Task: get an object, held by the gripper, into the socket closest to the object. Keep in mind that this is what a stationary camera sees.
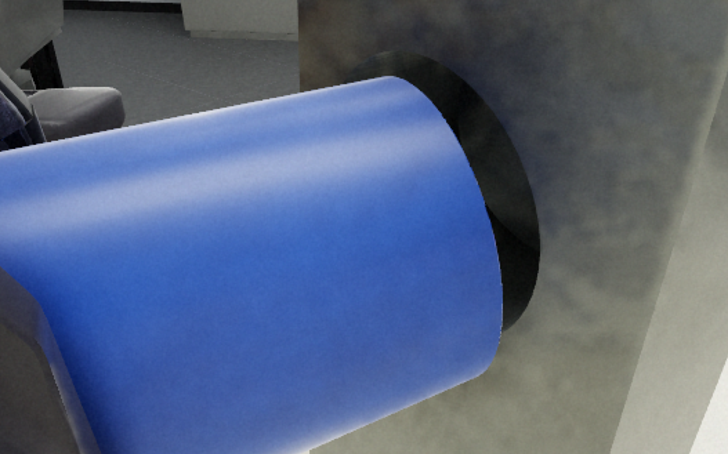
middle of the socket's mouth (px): (419, 201)
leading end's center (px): (418, 228)
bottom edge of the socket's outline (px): (483, 339)
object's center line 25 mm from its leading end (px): (266, 275)
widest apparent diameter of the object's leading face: 313 px
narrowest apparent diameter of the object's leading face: 120 px
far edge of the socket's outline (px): (350, 235)
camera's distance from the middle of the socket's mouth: 12.0 cm
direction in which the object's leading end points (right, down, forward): [0.87, -0.24, 0.44]
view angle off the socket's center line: 53.4 degrees
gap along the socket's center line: 6.8 mm
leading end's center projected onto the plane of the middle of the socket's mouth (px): (447, 214)
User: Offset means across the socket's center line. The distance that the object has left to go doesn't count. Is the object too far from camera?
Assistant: No
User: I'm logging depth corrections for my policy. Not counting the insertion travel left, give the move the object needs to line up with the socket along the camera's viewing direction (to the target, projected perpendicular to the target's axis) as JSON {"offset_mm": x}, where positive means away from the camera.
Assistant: {"offset_mm": 5.6}
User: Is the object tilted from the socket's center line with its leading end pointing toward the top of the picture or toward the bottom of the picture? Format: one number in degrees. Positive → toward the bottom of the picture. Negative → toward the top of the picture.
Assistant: 7.4
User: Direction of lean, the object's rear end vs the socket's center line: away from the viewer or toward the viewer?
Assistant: away
